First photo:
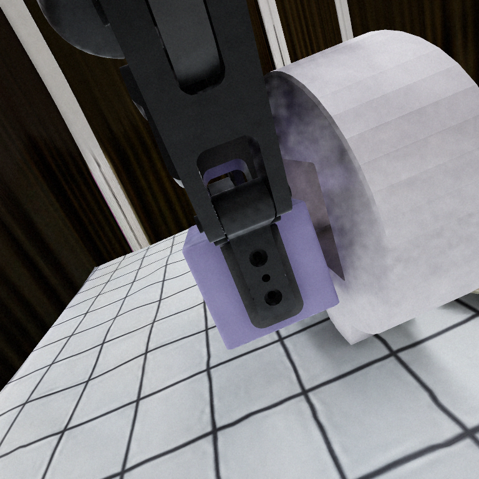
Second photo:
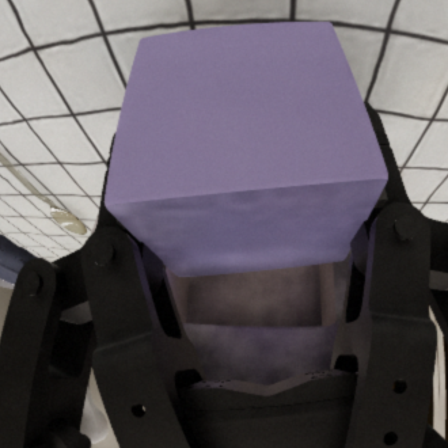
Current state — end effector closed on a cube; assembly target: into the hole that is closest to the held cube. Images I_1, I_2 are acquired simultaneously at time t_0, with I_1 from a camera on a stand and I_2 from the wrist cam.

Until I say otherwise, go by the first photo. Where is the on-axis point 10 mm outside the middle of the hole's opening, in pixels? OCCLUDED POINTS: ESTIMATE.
[283, 220]
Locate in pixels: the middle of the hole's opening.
[303, 211]
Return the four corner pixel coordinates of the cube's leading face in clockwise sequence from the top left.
[272, 192], [306, 199], [341, 304], [299, 266]
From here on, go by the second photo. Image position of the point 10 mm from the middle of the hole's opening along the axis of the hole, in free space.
[246, 236]
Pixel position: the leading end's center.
[254, 201]
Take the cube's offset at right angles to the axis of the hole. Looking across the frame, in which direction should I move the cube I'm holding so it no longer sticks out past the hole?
To the left.
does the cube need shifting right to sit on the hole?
no
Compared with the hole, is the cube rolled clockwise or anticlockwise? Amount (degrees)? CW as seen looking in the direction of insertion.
anticlockwise, 7 degrees
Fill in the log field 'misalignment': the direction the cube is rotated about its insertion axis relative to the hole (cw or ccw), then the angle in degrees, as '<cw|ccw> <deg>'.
ccw 7
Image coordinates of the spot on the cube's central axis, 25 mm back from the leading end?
[249, 156]
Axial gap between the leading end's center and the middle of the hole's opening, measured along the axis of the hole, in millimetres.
4.1 mm
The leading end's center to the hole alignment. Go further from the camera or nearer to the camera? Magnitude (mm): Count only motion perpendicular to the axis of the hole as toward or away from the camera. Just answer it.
nearer, 13.7 mm
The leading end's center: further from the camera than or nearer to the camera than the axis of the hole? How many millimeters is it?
further, 13.7 mm
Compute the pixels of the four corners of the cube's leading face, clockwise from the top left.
[180, 151], [318, 138], [344, 262], [177, 278]
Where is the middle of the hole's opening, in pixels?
[248, 247]
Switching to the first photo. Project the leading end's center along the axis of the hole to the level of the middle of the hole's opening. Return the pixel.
[310, 237]
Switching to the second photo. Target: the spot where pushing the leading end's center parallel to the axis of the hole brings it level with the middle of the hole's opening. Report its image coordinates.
[254, 207]
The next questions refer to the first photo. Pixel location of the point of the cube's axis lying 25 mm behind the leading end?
[254, 261]
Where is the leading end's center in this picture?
[302, 240]
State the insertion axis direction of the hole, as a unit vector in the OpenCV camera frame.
[0.92, -0.39, 0.03]
